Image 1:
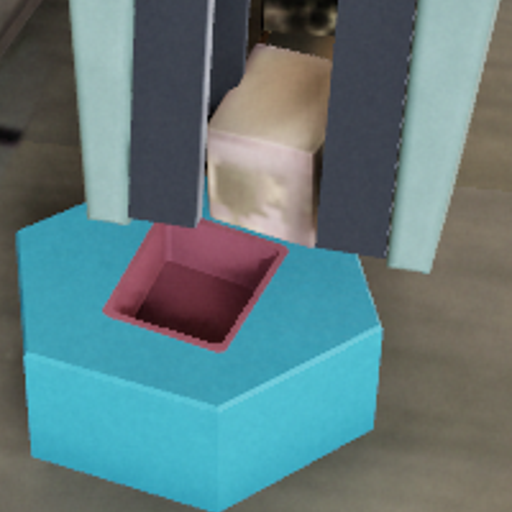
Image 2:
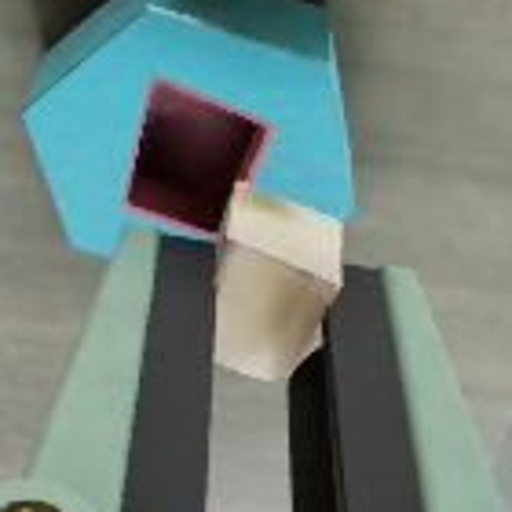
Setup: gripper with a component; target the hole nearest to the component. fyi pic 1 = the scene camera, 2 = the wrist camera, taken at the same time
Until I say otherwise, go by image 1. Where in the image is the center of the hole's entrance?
[192, 276]

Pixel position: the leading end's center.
[284, 184]

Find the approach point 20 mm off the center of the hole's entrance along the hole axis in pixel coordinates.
[192, 140]

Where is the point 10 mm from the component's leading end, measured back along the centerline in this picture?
[287, 113]

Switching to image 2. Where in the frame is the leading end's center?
[264, 252]

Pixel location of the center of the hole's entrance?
[189, 162]

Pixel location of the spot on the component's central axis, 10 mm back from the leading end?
[261, 307]

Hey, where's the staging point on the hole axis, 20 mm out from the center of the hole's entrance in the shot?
[175, 253]

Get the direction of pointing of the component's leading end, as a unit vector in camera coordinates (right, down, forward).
[0.01, -0.71, 0.70]

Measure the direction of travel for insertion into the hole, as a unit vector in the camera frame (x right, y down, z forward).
[0.01, -0.69, 0.72]

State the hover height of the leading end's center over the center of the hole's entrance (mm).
16

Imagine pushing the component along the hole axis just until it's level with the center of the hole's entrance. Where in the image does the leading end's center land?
[267, 180]

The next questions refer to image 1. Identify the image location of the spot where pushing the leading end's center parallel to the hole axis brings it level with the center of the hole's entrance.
[279, 293]

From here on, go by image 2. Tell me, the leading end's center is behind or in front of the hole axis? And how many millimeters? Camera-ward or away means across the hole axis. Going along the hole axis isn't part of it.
2 mm behind

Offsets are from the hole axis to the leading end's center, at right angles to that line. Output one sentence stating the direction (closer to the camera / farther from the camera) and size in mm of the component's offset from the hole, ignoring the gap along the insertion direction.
The component is 2 mm farther from the camera.

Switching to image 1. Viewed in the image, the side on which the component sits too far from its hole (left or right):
Right
